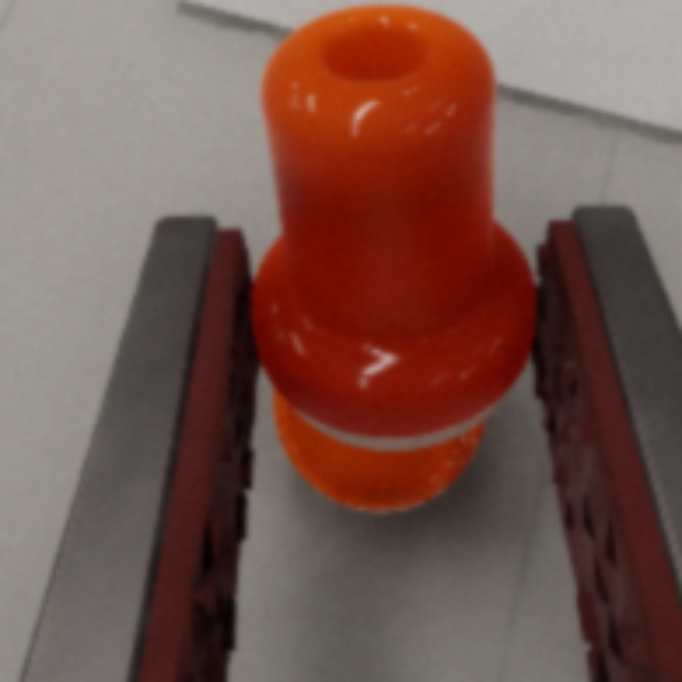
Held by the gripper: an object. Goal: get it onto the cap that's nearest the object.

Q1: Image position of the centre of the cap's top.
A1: (380, 395)

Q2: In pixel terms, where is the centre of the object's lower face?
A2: (397, 359)

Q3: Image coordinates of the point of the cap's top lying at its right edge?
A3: (488, 395)

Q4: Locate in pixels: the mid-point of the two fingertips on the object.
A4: (395, 286)

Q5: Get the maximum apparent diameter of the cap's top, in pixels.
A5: 221

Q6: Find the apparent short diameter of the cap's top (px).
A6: 212

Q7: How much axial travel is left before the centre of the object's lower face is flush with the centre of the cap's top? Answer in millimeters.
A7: Unclear from nearly end-on: probably 11 to 23 mm. A side view would settle it.

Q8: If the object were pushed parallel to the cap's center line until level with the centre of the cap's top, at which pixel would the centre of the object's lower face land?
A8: (396, 392)

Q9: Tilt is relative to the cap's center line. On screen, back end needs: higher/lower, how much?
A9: Lower, 28.6°

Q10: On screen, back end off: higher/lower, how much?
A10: Higher, 28.6°

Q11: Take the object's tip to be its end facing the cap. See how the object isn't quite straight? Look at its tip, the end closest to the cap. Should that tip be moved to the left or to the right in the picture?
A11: Left

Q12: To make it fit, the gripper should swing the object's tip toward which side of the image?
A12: Left

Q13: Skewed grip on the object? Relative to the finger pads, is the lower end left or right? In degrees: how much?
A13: 2.5° right
